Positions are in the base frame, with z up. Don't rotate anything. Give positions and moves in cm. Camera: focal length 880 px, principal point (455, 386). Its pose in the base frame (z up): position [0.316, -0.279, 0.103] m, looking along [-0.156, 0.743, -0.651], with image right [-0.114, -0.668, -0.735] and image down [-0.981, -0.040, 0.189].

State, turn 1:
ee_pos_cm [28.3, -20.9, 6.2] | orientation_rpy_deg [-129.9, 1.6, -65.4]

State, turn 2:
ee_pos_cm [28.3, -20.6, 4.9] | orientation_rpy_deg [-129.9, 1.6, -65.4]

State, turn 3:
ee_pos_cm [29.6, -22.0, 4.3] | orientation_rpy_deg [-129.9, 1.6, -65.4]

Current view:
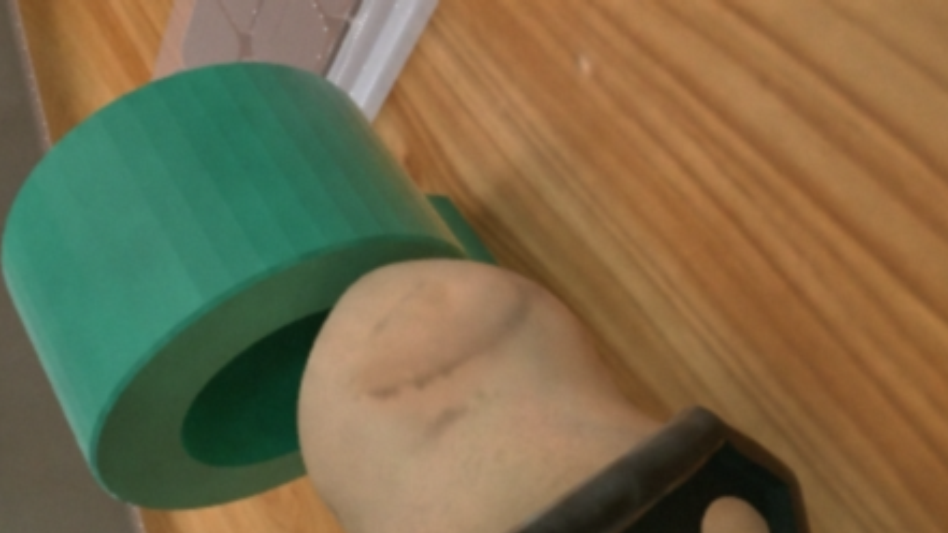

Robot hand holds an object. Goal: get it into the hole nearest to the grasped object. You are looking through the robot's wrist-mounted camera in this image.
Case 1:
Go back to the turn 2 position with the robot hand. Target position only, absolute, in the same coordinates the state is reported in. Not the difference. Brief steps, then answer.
Now at [29.6, -22.0, 4.3]
Move by [-1.3, 1.4, 0.6]
x: 29.6 - 1.3 = 28.3
y: -22.0 + 1.4 = -20.6
z: 4.3 + 0.6 = 4.9
=> [28.3, -20.6, 4.9]
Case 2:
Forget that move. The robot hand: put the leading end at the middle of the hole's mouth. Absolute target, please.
[28.3, -20.3, 4.3]
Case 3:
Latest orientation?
[-129.9, 1.6, -65.4]
